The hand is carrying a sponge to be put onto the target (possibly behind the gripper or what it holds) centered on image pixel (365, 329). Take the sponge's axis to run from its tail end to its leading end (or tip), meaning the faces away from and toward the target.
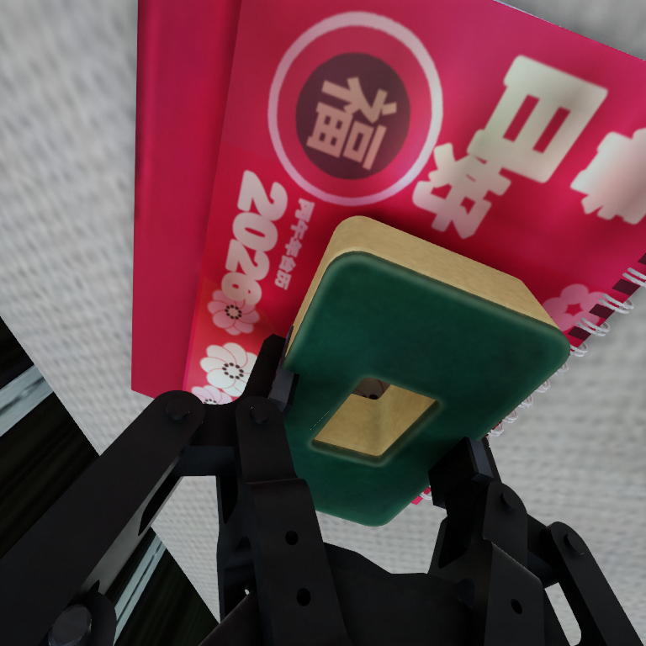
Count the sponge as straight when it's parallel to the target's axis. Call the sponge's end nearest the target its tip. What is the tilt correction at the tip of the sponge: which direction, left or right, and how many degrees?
Right, 5.6°
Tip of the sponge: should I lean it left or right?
Right.
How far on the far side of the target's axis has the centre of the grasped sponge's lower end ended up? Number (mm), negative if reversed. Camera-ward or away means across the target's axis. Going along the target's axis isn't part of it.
10
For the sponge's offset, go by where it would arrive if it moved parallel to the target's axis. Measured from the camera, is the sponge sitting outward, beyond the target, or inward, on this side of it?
Outward
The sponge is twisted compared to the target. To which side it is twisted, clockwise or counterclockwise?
Clockwise
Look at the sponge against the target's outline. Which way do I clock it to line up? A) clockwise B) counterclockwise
B
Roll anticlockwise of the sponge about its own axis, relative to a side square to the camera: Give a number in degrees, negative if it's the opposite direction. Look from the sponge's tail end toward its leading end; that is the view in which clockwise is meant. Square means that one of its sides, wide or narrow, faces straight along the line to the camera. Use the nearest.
-26.1
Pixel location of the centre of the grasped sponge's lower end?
[366, 365]
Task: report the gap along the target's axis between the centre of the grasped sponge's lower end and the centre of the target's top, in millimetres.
11 mm
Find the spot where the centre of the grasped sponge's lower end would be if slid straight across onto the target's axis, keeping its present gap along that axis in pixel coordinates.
[362, 345]
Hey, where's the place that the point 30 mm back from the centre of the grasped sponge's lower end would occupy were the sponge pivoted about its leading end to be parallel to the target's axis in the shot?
[358, 423]
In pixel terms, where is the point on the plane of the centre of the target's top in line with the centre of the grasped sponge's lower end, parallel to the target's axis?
[369, 348]
